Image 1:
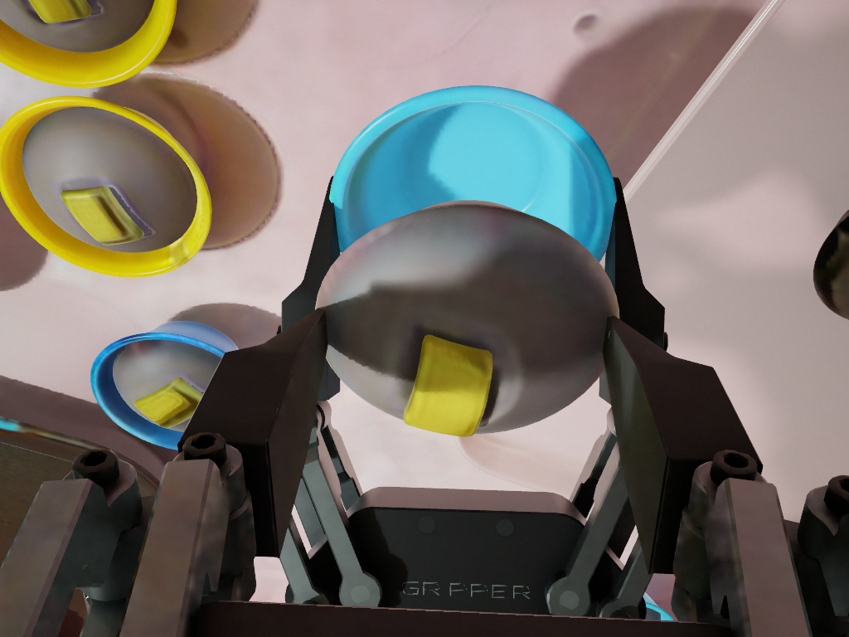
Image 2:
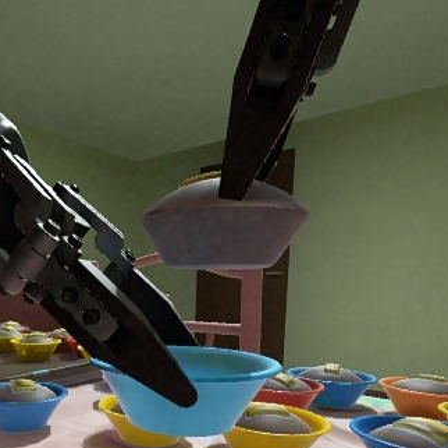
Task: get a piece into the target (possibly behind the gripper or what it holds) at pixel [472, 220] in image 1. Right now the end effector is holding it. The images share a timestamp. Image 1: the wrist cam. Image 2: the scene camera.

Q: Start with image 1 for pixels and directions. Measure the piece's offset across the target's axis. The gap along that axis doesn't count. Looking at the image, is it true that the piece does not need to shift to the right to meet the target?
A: No
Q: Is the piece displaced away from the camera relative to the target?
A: No
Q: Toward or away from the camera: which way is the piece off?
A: Toward the camera
